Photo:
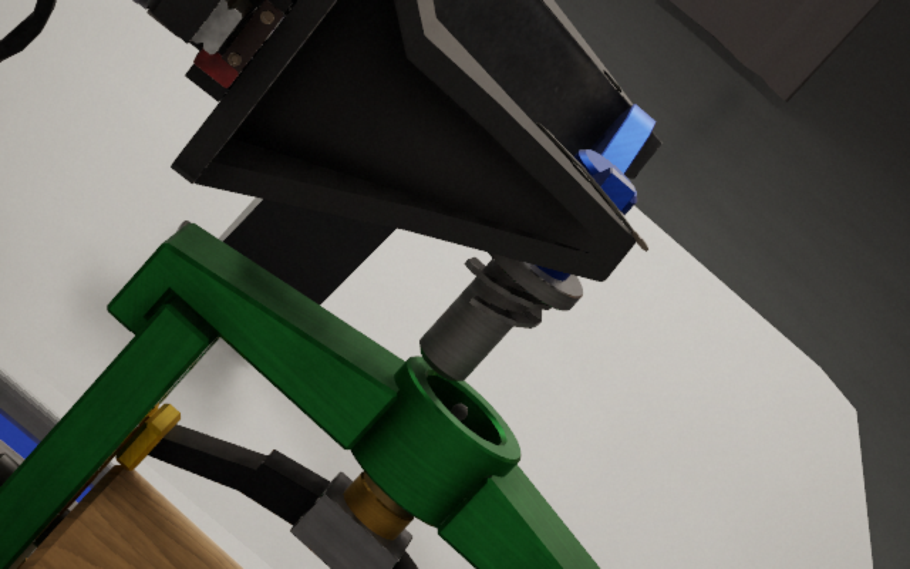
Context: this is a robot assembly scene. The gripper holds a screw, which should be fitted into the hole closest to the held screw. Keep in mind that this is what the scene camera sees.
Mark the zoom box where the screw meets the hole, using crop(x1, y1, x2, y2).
crop(270, 150, 590, 470)
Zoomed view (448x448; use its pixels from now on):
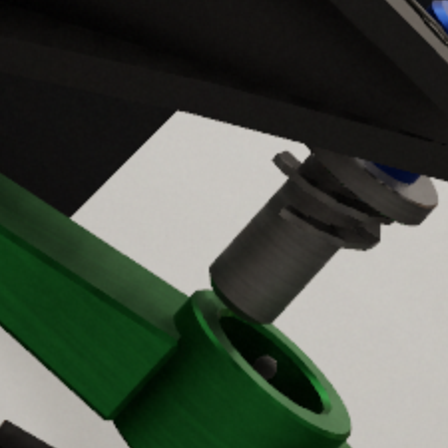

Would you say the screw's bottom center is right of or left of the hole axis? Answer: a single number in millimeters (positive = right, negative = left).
-9.9

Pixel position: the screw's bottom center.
[234, 301]

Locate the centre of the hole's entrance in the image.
[274, 361]

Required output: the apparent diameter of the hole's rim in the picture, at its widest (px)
141 px

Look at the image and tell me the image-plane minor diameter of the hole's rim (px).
38 px

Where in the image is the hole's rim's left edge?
[222, 312]

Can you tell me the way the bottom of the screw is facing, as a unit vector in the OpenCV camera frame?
[-0.64, 0.71, 0.28]

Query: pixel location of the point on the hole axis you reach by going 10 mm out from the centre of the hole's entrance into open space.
[321, 311]

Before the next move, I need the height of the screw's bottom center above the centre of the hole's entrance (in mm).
2.9 mm

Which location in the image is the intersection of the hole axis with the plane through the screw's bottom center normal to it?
[287, 347]

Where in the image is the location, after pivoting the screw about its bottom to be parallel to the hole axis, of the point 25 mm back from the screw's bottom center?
[351, 174]

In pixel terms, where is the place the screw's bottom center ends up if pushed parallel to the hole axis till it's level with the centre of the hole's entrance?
[221, 315]
